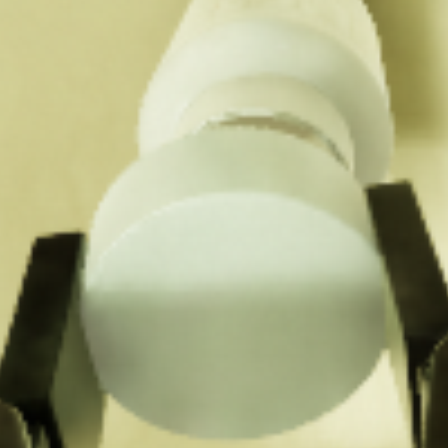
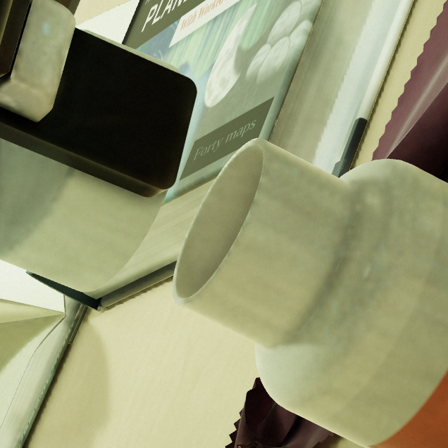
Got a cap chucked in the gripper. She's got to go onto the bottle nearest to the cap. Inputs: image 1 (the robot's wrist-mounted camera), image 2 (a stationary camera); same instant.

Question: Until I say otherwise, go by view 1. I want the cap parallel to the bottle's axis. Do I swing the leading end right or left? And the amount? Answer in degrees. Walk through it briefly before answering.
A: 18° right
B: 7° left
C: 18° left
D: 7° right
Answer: Leading end at (236, 252)
10 mm back along its center line: (238, 291)
If it were straight, that would be at (230, 284)
The difference has a component of 8.7 px right
At about 6.86 px/mm, that's 8.7 / 6.86 = 1.3 mm
Its rear end leans asin(1.3 / 10) = 7° that way, so its leading end points left
Answer: D

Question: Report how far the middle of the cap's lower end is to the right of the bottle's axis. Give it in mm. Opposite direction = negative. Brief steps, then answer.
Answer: Leading end at (236, 252), bottle at (257, 199)
Gap along the axis ≈ 18.7 mm
Pushed straight on, it lands at (245, 200)
Its miss has a component of 12.3 px left
Scale that way ≈ 5.79 px/mm
Offset = 12.3 / 5.79 = 2.1 mm
Answer: -2.1

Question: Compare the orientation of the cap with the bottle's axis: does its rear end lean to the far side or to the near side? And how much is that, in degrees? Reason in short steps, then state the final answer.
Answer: Leading end at (236, 252)
10 mm back along its center line: (238, 291)
If it were straight, that would be at (230, 284)
The difference has a component of 5.5 px to the far side
At about 5.94 px/mm, that's 5.5 / 5.94 = 0.9 mm
Its rear end leans asin(0.9 / 10) = 5° that way, so its leading end points to the near side
Answer: 5° to the far side
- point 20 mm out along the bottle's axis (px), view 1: (249, 255)
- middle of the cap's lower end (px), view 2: (124, 177)
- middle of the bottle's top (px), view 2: (218, 220)
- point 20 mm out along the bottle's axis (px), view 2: (122, 172)
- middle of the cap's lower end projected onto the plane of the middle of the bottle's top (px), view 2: (213, 222)

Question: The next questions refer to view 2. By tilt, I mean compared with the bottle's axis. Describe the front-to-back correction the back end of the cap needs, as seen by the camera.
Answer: Leaning away from the camera

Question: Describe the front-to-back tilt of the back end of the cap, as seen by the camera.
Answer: Leaning toward the camera
